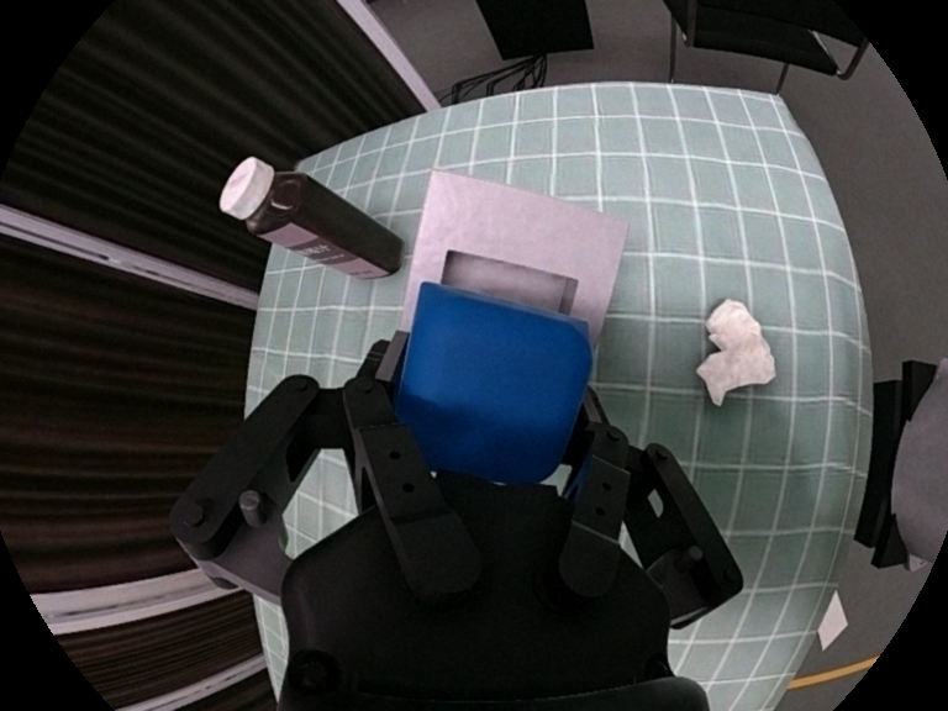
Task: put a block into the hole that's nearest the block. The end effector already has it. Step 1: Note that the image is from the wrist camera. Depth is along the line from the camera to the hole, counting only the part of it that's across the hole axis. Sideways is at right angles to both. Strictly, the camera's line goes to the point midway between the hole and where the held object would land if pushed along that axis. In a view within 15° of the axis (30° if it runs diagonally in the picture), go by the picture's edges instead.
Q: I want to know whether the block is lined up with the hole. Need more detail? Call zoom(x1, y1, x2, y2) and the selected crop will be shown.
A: zoom(270, 160, 660, 550)
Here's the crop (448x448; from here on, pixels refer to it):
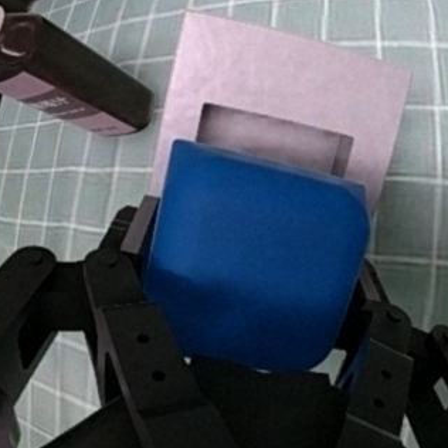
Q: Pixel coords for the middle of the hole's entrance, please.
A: (264, 194)
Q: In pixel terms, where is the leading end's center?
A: (240, 233)
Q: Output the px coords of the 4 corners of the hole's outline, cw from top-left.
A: (203, 101), (354, 137), (314, 274), (174, 251)
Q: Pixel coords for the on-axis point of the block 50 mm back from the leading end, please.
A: (255, 273)
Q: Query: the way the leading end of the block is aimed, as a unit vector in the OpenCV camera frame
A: [-0.07, -0.20, 0.98]
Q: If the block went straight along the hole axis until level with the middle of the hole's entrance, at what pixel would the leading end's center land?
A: (236, 218)
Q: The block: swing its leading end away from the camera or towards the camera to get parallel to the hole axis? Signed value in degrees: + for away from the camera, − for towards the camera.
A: -7.7
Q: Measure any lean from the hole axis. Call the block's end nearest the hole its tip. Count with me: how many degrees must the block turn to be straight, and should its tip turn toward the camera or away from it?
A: 7.7 degrees, toward the camera.
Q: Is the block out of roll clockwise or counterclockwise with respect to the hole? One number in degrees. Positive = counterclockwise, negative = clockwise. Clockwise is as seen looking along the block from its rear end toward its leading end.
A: -1.7
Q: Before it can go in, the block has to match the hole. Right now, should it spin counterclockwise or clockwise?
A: counterclockwise
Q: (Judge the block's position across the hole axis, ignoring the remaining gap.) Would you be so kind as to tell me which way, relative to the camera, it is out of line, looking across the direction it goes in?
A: Away from the camera
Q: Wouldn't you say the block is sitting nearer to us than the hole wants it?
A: No
